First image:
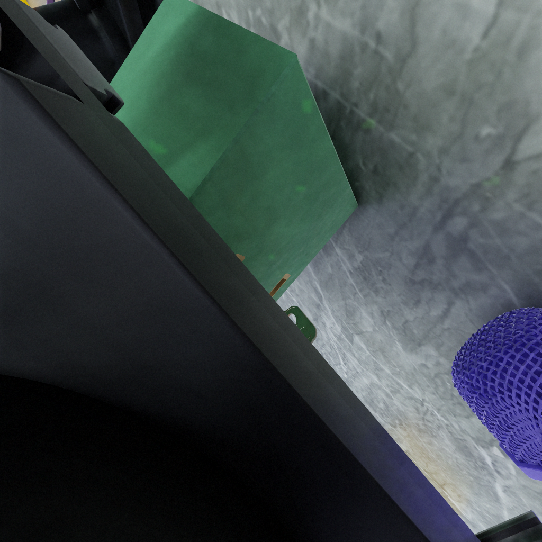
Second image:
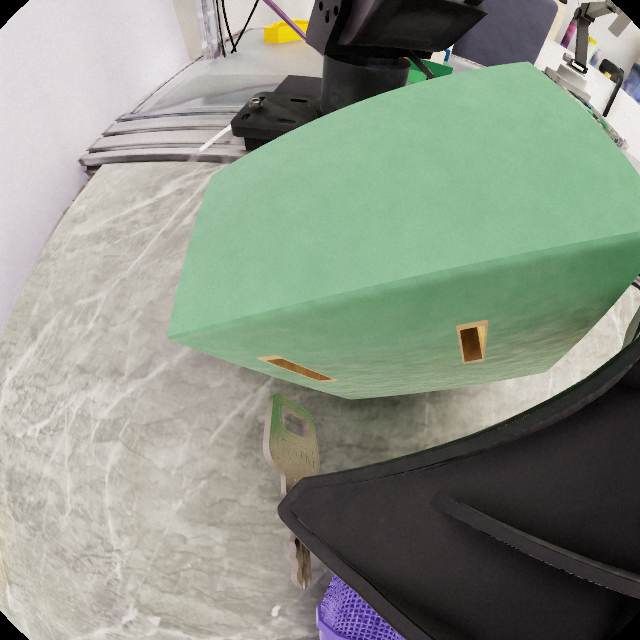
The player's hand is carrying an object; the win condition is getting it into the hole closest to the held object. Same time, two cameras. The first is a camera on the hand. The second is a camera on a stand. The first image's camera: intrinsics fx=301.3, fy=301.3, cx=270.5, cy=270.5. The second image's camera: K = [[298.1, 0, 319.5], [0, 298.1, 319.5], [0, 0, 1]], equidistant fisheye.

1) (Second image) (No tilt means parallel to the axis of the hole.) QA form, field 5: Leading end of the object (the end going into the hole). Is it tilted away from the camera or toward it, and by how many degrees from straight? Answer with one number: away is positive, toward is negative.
17°

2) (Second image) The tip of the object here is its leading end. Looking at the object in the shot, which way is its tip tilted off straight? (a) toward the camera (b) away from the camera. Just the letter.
b

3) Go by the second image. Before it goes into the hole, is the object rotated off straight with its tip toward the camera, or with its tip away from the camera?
It's rotated with its tip away from the camera.

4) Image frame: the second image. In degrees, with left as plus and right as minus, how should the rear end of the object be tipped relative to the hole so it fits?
+3°

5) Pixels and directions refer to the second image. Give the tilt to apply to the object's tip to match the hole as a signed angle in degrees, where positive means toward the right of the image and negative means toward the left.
+3°

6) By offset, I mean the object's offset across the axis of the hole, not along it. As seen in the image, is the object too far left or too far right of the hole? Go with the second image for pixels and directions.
Too far left

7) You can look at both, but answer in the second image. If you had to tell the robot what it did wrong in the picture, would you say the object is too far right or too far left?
I'd say it's too far left.

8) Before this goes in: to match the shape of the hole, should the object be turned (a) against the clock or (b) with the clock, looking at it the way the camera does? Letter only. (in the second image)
a

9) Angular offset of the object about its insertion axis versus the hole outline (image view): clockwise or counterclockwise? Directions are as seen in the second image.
clockwise

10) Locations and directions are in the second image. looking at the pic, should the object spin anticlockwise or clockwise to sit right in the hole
anticlockwise
